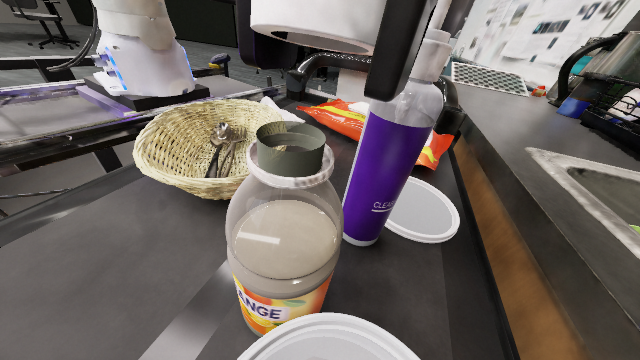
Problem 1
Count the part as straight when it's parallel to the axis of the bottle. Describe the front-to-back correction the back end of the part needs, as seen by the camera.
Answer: Leaning toward the camera
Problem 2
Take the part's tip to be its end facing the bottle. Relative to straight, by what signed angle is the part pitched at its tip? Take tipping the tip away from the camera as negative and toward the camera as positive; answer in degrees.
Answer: +8°
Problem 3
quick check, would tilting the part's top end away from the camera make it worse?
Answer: yes
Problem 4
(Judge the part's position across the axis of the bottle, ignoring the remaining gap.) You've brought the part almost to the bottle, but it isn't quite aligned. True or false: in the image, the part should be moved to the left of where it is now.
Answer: True
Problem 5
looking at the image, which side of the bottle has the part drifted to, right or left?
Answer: right
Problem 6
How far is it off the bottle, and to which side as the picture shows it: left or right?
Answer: 5.8 mm to the right
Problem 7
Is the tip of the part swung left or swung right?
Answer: It's swung left.
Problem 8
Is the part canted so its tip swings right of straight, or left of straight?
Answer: Left
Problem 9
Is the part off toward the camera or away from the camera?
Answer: toward the camera
